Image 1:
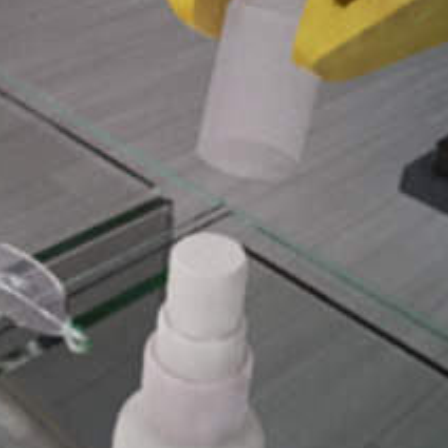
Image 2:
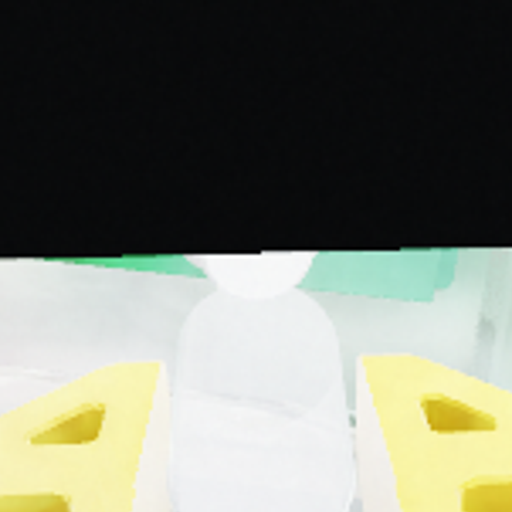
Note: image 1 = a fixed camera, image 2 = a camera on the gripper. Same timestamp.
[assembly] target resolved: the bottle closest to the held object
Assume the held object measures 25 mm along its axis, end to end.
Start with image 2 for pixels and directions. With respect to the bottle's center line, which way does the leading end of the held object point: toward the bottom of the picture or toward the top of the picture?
up

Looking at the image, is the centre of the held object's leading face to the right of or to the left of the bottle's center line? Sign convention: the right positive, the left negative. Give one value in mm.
0

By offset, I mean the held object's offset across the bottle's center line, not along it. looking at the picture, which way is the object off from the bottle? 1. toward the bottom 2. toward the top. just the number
1

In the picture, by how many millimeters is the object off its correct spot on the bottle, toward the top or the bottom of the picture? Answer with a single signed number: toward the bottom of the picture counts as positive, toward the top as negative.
+8 mm

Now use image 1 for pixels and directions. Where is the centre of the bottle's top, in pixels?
(210, 252)

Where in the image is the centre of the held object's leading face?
(247, 157)

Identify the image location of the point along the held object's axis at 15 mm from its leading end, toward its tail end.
(267, 68)

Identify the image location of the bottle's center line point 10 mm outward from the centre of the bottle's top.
(216, 202)

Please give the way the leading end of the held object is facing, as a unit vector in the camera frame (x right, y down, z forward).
[-0.14, 0.89, 0.43]

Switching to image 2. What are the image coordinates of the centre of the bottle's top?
(256, 248)

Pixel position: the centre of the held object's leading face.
(257, 355)

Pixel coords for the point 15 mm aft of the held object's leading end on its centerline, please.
(259, 430)

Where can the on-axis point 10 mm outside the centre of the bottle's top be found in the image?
(256, 268)

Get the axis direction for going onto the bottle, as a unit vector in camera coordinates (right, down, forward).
[-0.02, -0.12, 0.99]

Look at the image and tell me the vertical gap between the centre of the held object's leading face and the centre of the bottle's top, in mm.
15

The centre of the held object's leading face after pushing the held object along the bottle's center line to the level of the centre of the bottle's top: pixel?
(256, 317)

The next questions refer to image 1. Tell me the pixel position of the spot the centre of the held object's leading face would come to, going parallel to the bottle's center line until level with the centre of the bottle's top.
(236, 232)
